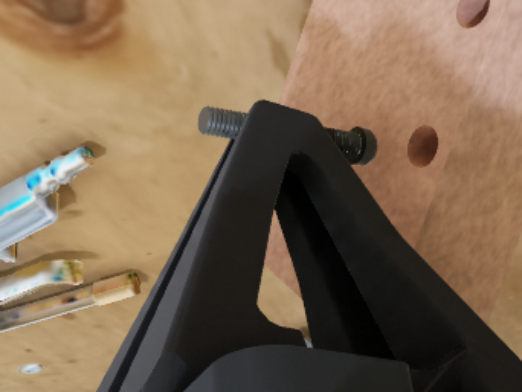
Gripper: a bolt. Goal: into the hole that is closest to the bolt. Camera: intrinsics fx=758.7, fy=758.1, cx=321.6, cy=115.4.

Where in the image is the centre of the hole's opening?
(422, 146)

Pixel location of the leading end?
(369, 147)

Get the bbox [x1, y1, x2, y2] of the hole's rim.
[407, 125, 438, 167]

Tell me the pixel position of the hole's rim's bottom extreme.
(416, 167)

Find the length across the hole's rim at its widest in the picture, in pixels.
43 px

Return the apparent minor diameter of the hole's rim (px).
30 px

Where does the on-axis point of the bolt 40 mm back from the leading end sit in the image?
(207, 120)

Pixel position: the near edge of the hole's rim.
(437, 150)

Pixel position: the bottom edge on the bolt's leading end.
(365, 166)

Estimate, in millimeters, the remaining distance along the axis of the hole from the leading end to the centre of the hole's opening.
16.9 mm

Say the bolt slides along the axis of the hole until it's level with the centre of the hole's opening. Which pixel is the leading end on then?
(422, 161)

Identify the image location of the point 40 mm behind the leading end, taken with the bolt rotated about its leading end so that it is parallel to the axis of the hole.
(215, 107)

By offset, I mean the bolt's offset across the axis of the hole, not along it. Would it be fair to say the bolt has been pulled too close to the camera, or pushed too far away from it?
pulled

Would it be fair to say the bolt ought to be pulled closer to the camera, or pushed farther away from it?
pushed

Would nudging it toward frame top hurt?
No

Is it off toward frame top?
No

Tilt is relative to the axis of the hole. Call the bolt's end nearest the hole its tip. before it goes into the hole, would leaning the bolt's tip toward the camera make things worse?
yes

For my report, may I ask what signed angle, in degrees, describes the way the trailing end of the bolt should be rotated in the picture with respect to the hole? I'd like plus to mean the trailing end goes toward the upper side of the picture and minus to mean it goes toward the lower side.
+4°

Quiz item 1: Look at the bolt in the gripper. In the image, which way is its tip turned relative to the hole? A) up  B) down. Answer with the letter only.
A
